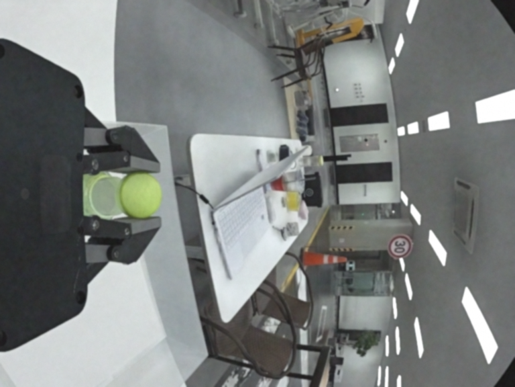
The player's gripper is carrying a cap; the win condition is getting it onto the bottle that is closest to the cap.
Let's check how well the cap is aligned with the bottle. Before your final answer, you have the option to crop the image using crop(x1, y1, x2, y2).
crop(90, 140, 190, 240)
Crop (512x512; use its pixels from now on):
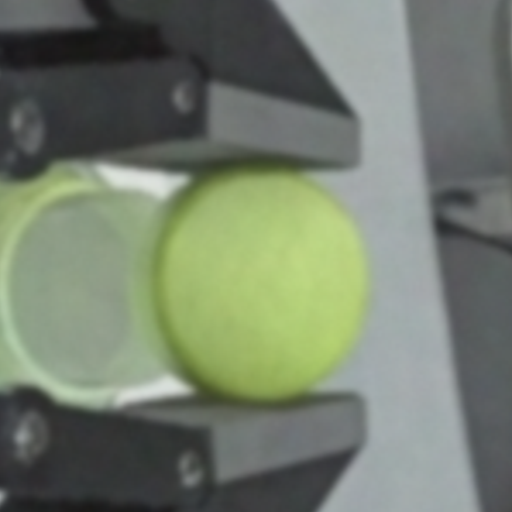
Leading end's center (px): (236, 284)
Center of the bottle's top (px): (130, 288)
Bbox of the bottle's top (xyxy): [47, 189, 206, 387]
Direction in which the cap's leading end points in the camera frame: [-0.72, 0.02, 0.70]
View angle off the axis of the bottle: 34 degrees
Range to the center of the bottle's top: 17.3 cm
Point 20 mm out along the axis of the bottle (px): (221, 282)
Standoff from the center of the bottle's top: 8.0 mm
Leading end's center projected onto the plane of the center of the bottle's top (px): (201, 286)
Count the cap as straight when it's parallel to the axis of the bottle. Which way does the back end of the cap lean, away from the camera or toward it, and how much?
Toward the camera, 21 degrees.
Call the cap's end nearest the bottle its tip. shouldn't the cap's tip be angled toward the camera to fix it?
yes
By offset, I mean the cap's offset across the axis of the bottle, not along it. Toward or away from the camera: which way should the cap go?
Toward the camera
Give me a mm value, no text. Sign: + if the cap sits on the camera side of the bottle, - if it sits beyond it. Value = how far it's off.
-11.9
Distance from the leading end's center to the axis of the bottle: 11.9 mm
